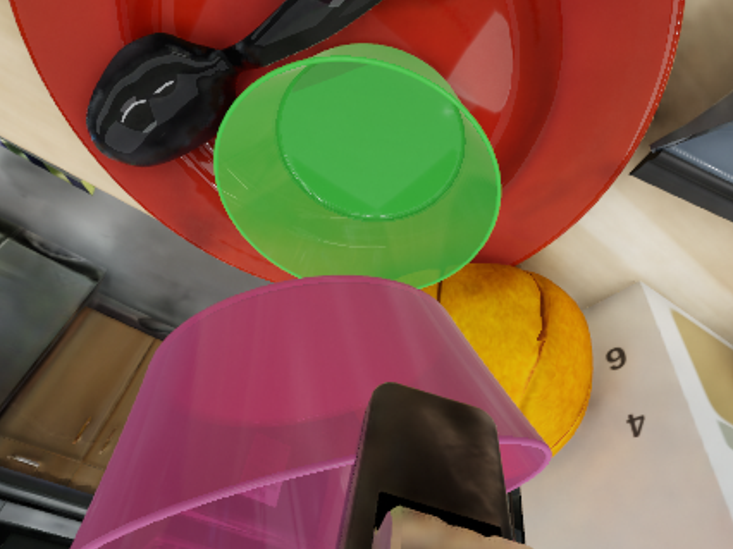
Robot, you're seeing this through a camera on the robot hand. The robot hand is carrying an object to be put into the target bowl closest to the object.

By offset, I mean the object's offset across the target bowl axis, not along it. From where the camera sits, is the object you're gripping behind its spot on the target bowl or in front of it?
Behind
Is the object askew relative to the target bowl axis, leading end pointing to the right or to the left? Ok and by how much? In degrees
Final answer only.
20.8° left
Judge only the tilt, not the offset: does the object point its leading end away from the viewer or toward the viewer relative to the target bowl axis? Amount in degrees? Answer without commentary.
0.1° toward
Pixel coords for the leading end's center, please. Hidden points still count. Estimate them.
[310, 359]
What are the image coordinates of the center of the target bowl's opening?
[353, 202]
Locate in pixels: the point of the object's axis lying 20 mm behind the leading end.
[319, 419]
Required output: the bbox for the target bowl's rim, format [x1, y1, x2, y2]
[218, 61, 495, 290]
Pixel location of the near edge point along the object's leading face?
[334, 270]
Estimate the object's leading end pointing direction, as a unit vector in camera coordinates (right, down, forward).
[-0.22, -0.75, 0.63]
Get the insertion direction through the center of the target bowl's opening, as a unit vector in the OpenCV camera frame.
[0.13, -0.70, 0.70]
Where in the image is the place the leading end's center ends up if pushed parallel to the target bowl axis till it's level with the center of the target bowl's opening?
[345, 227]
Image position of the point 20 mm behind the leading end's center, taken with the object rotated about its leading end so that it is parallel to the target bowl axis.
[295, 417]
